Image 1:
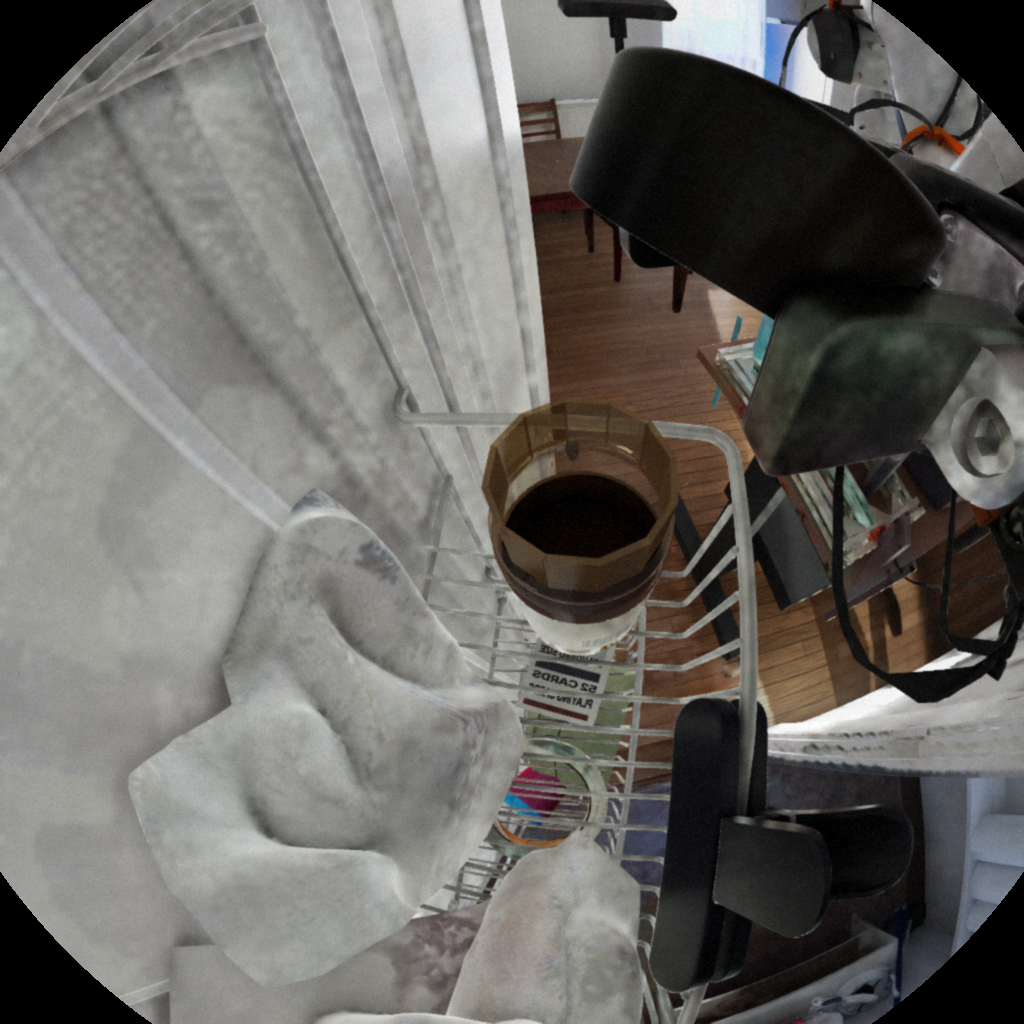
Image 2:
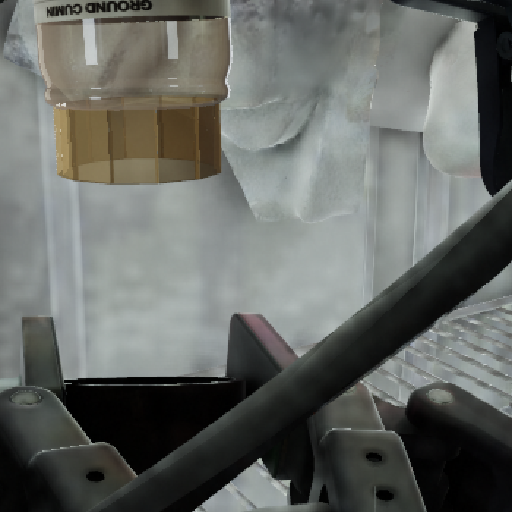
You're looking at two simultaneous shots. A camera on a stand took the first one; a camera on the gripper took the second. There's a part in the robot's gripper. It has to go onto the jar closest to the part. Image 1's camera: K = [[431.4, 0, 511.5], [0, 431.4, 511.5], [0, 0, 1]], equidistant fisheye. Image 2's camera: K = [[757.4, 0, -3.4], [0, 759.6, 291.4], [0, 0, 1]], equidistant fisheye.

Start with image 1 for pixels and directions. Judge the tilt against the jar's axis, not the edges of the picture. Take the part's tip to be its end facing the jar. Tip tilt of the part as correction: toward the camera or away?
As correction, the tip should be tilted 13° away from the camera.
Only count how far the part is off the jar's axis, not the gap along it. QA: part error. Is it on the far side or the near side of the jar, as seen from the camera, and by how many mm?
Far side, 12.0 mm
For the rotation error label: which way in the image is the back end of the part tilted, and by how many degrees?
Right, 19°
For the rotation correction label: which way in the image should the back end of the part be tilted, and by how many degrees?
Left, 19°
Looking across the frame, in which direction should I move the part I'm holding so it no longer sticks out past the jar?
To the left.
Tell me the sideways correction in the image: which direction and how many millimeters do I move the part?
Left, 18.7 mm
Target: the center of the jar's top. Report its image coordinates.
(581, 471)
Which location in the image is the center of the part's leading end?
(729, 249)
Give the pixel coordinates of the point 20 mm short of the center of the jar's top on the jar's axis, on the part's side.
(580, 401)
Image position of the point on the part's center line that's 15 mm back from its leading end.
(778, 156)
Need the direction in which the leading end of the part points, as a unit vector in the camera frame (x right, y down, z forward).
[-0.23, 0.54, 0.81]
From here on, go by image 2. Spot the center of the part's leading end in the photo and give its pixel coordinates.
(145, 380)
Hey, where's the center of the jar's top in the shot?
(140, 170)
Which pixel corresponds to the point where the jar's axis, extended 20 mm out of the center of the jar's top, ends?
(143, 253)
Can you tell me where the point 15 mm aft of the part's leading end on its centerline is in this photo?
(145, 447)
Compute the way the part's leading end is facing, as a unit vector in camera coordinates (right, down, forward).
[0.00, -1.00, 0.08]
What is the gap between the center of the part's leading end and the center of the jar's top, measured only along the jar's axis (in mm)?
43.0 mm
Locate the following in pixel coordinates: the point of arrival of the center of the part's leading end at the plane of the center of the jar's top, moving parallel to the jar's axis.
(142, 187)
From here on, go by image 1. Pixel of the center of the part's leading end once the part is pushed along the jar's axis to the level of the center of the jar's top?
(682, 439)
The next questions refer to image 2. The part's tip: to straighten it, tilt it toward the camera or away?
Toward, by 22°.
